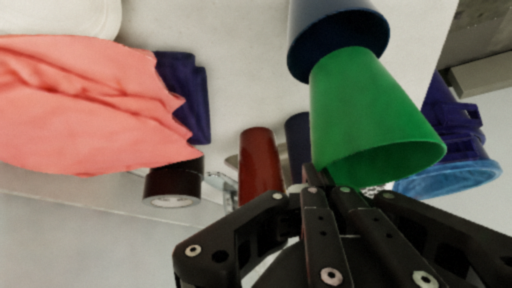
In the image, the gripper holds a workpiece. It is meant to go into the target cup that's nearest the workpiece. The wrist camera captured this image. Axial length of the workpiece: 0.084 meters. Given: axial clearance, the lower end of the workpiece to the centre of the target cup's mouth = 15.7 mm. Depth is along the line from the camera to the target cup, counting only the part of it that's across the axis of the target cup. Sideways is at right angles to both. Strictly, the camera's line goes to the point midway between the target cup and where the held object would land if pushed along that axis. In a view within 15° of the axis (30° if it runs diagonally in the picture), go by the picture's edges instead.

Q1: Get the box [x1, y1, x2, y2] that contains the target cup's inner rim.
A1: [288, 10, 387, 85]

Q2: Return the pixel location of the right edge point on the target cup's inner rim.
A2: (388,33)

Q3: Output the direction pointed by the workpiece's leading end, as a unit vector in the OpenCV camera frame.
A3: [-0.10, -0.88, 0.47]

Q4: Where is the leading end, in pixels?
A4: (341,72)

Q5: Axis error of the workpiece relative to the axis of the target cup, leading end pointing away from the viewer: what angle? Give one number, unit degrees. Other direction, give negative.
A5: 0

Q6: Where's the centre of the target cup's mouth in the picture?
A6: (336,54)

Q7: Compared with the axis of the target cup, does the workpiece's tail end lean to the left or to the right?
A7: right

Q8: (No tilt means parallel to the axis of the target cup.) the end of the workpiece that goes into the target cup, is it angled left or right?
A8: left

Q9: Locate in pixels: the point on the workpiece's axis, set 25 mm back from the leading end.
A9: (349,97)

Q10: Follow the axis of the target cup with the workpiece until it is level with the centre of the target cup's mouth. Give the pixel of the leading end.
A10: (336,57)

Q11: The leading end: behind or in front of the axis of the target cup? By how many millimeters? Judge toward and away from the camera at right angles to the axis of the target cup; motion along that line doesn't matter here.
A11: behind, 5 mm
